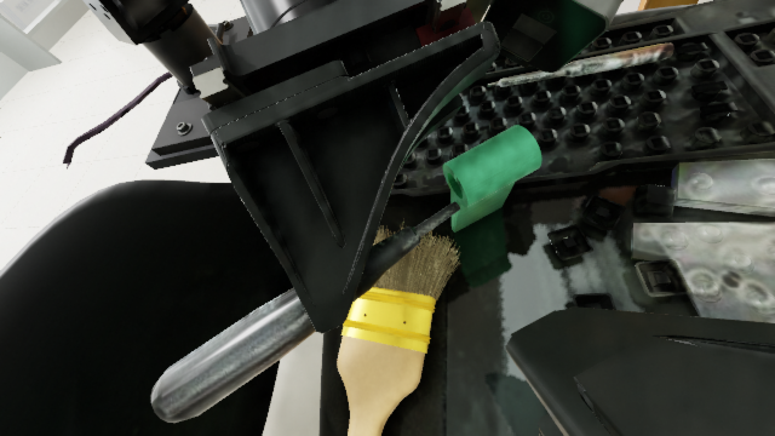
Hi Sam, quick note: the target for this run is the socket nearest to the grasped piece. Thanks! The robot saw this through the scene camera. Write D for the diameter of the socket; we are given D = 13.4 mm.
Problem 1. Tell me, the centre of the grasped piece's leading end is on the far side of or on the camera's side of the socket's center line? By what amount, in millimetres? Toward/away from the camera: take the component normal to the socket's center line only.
Hard to tell from this view: probably between 8.0 mm to the camera's side and 2.0 mm to the far side. A closer look or another angle would help.
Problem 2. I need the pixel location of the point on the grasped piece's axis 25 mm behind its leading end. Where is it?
(410, 237)
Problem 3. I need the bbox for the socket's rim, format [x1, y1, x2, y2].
[447, 172, 462, 199]
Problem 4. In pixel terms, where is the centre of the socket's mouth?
(454, 186)
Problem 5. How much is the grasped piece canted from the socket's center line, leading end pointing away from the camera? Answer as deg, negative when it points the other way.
1
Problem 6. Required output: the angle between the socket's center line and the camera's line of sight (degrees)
77
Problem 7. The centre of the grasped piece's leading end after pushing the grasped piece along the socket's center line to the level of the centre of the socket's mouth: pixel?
(465, 201)
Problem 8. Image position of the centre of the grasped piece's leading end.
(457, 205)
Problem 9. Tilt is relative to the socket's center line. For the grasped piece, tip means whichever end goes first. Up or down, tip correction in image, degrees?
Down 6°
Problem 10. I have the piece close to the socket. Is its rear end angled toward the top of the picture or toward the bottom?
Bottom
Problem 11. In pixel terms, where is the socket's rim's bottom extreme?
(462, 198)
